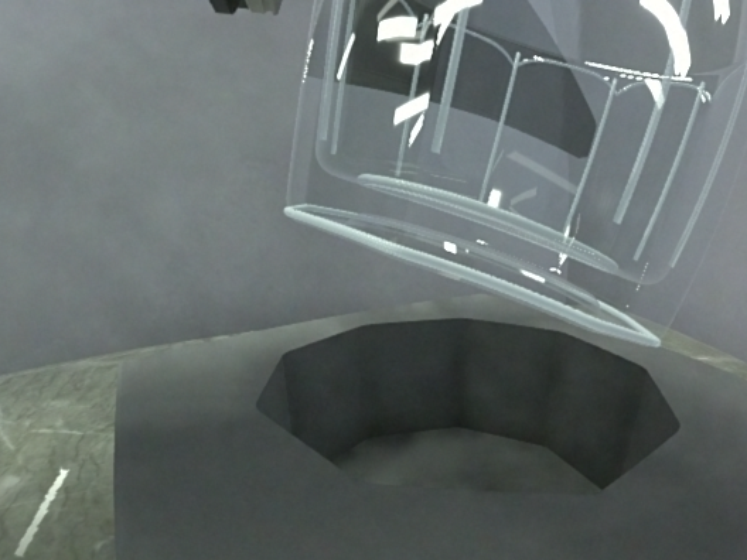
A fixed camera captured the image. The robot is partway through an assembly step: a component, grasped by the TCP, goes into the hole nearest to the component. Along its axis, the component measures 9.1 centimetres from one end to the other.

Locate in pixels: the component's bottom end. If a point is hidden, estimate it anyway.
(474, 265)
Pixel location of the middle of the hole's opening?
(469, 369)
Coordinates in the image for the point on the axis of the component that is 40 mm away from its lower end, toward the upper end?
(535, 48)
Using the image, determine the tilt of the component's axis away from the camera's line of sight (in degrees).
86°
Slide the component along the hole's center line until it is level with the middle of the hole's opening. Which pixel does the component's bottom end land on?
(471, 368)
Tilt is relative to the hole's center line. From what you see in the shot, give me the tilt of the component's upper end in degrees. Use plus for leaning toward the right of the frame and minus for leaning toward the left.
18°
